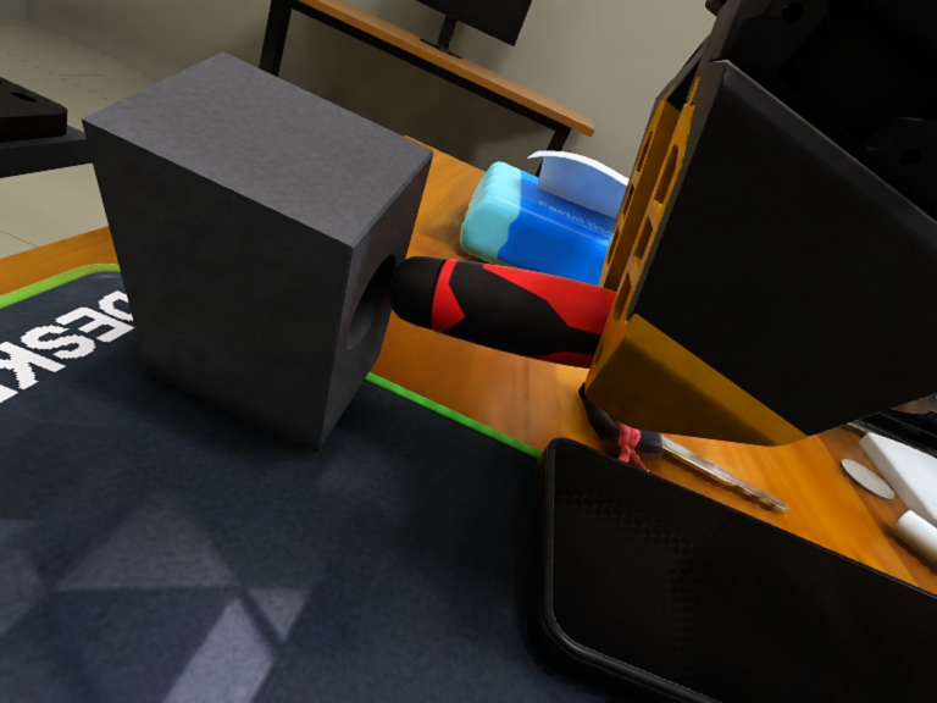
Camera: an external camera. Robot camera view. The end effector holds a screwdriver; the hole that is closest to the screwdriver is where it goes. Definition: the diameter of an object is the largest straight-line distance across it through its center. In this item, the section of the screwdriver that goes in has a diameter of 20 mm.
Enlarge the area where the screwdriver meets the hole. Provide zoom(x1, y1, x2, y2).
zoom(300, 100, 660, 460)
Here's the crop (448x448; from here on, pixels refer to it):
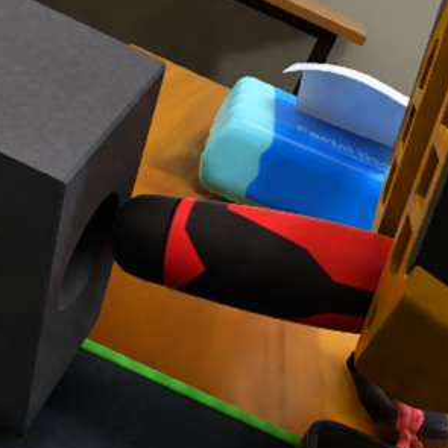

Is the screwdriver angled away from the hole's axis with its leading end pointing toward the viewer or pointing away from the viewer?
away

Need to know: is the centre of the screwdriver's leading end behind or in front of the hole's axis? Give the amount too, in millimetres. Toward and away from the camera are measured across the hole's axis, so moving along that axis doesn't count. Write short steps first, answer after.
Leading end at (115, 229), hole at (89, 251)
Gap along the axis ≈ 0.9 mm
Pushed straight in, it lands at (111, 227)
Its miss has a component of 10.0 px away from the viewer
Scale that way ≈ 1.03 px/mm
Offset = 10.0 / 1.03 = 9.7 mm
Answer: 9.7 mm behind

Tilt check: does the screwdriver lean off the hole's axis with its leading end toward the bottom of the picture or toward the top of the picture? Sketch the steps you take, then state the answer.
Leading end at (115, 229)
50 mm back along its center line: (366, 285)
If it were straight, that would be at (343, 337)
The difference has a component of 54.5 px toward the top of the picture
At about 5.19 px/mm, that's 54.5 / 5.19 = 10.5 mm
Its back end leans asin(10.5 / 50) = 12° that way, so its leading end points toward the bottom of the picture
Answer: down

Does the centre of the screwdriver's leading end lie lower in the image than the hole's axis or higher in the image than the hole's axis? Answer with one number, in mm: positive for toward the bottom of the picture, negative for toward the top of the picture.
-5.9

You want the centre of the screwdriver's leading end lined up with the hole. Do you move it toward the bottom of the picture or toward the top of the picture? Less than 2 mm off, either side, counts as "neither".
down
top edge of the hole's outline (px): (116, 192)
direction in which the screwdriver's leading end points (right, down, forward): [-0.96, -0.23, 0.14]
